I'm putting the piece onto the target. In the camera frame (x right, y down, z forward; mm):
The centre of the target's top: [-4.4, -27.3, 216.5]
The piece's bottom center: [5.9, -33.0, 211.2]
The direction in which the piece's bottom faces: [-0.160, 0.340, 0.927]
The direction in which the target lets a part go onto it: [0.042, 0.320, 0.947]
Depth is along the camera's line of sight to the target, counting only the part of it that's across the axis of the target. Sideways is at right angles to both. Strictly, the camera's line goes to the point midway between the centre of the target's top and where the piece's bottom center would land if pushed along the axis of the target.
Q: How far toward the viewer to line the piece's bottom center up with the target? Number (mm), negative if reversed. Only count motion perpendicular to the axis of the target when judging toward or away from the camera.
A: 2.9
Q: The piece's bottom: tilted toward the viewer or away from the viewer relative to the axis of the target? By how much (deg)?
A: Toward, 1 degree
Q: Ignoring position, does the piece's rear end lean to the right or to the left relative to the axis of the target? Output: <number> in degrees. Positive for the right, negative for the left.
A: 12
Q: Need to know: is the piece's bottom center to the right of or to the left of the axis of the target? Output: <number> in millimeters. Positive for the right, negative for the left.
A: 10.8
